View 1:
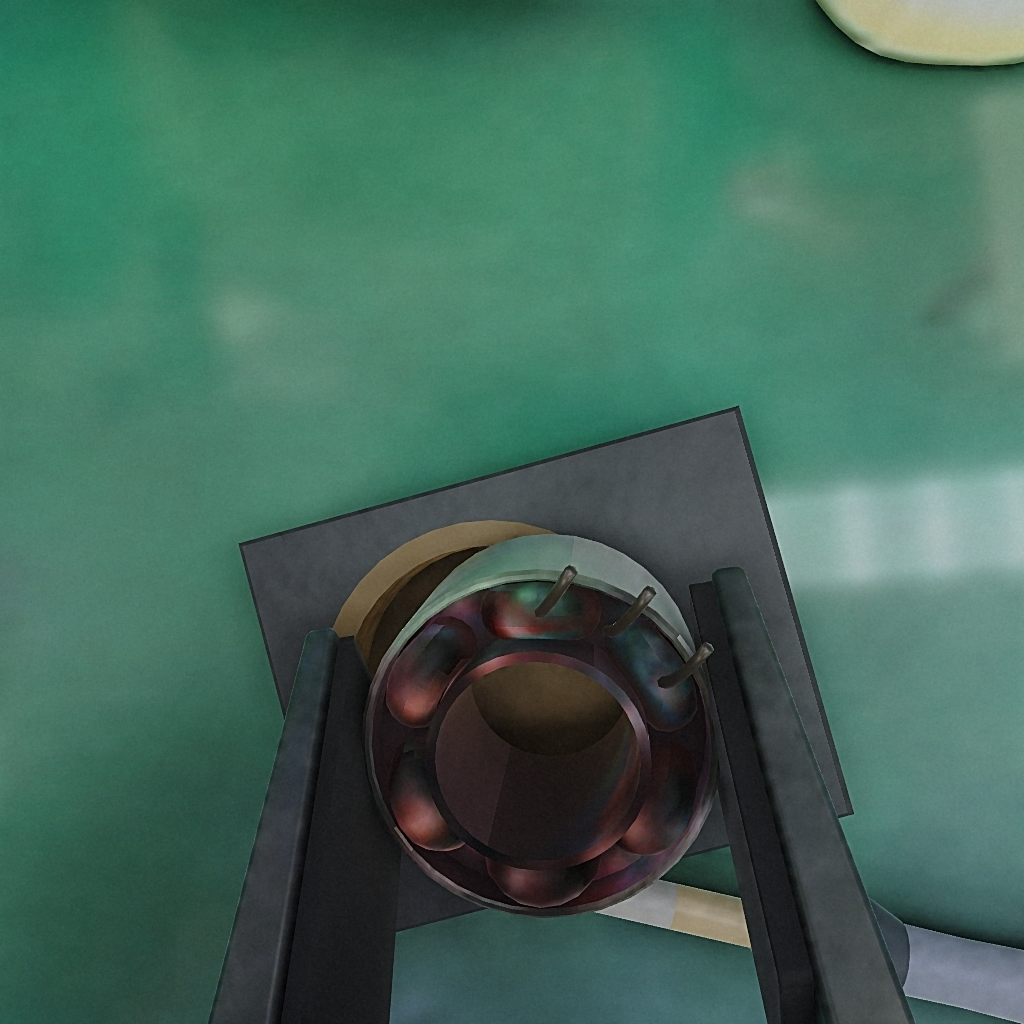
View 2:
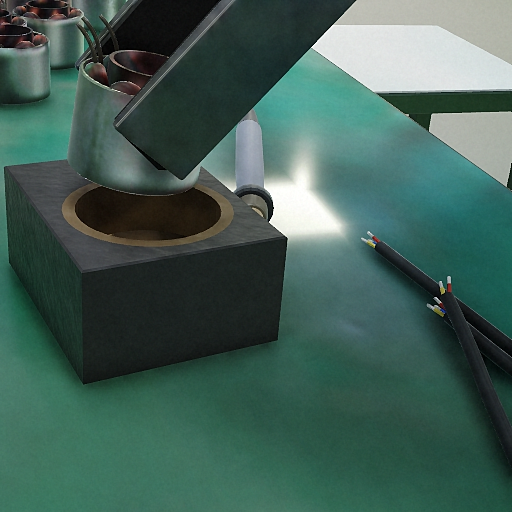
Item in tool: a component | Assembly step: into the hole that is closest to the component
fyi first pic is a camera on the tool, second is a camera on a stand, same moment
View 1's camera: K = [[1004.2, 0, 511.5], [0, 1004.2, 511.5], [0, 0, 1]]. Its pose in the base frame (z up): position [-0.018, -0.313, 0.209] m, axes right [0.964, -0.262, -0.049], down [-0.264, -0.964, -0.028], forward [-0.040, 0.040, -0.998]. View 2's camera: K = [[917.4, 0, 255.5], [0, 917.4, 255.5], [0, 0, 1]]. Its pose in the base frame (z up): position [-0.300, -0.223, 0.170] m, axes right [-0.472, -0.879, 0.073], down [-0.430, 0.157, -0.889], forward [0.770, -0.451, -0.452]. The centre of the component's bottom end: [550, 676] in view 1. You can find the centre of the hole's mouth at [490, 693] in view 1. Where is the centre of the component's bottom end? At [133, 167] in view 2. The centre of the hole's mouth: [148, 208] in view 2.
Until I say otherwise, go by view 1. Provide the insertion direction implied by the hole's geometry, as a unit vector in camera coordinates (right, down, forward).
[0.05, 0.03, 1.00]
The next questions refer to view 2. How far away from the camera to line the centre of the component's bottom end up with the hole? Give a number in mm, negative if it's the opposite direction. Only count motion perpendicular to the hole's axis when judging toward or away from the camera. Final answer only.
-9
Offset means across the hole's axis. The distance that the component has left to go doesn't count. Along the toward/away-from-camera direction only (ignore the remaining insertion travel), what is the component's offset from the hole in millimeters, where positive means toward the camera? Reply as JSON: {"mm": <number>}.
{"mm": -9}
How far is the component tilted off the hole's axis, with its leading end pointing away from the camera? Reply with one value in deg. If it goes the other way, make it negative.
1
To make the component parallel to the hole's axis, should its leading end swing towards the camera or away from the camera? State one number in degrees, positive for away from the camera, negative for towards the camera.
-1
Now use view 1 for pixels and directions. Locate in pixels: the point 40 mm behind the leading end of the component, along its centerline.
[535, 771]
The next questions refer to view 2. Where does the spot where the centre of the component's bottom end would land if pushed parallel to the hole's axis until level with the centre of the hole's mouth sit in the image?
[132, 196]
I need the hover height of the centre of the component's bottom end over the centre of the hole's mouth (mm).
11 mm
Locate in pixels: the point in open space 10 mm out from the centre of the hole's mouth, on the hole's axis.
[149, 181]
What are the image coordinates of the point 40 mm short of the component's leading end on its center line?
[153, 54]
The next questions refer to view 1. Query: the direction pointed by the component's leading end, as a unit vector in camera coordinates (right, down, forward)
[0.08, -0.12, 0.99]
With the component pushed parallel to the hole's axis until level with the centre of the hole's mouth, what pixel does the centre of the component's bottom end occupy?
[551, 667]
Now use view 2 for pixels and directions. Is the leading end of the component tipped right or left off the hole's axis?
left
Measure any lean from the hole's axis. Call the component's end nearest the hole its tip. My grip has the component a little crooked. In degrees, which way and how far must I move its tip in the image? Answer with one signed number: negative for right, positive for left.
-8°
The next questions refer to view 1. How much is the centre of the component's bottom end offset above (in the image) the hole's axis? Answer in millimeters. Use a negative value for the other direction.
4
